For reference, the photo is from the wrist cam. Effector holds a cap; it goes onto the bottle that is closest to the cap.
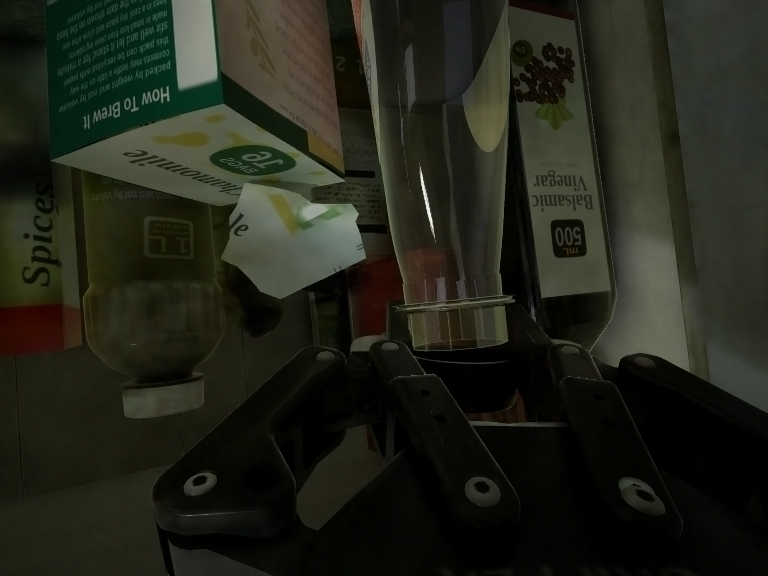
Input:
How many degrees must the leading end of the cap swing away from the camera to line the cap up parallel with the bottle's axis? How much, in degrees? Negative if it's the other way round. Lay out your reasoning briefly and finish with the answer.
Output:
Leading end at [458, 352]
10 mm back along its center line: [457, 380]
If it were straight, that would be at [461, 381]
The difference has a component of 0.2 px farther from the camera
At about 0.53 px/mm, that's 0.2 / 0.53 = 0.4 mm
Its rear end leans asin(0.4 / 10) = 2° that way, so its leading end points closer to the camera
=> +2
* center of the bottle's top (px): [457, 344]
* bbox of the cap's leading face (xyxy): [401, 344, 518, 363]
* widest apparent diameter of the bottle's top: 98 px
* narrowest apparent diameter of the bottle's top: 10 px
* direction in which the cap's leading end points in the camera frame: [0.03, -1.00, -0.01]
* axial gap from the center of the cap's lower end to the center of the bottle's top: 3.0 mm
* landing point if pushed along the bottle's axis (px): [457, 344]
